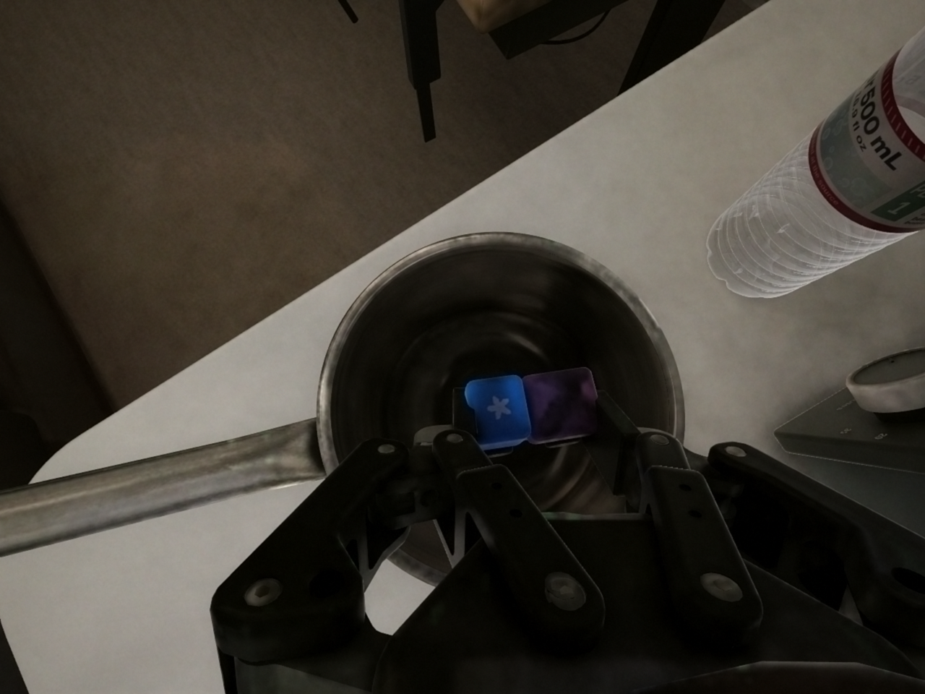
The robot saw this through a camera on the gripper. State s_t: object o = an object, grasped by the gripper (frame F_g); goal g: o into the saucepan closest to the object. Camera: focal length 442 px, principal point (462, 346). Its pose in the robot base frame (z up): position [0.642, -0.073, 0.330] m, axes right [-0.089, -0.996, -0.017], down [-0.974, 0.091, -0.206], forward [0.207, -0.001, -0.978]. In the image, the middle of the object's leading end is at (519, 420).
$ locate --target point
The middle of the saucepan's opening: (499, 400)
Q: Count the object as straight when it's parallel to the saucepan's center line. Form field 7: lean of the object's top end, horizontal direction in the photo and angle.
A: Right, 4°
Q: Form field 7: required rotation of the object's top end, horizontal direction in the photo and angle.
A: Left, 4°
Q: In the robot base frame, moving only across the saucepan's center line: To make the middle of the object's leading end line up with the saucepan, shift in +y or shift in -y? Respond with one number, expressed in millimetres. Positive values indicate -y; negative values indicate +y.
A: -7.4
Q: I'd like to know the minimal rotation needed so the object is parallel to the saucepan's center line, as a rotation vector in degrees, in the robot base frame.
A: [-5, -8, 0]
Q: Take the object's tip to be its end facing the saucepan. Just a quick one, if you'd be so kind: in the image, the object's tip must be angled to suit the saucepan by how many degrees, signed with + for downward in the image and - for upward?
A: -9°
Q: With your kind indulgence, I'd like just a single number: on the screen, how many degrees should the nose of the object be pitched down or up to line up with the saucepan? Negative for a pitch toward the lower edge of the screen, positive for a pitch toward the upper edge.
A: +9°
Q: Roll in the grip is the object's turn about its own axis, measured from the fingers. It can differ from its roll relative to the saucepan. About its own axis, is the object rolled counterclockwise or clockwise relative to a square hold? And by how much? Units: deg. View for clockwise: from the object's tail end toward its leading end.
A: counterclockwise, 9 degrees
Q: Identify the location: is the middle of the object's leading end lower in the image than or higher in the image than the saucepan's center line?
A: lower
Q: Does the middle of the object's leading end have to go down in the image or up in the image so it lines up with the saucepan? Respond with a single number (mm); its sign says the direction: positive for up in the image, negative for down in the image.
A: 8.4
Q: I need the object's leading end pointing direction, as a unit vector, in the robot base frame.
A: [-0.15, 0.08, -0.99]
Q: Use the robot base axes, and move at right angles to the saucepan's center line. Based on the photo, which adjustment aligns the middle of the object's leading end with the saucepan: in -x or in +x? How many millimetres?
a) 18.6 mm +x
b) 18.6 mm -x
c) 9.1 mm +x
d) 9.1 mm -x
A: c
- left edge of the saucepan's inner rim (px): (326, 400)
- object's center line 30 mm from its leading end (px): (534, 403)
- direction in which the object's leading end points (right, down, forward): [-0.05, 0.35, 0.93]
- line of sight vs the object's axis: 15 degrees
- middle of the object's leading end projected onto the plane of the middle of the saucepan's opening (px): (518, 420)
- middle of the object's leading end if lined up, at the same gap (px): (499, 399)
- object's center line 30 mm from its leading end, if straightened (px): (529, 416)
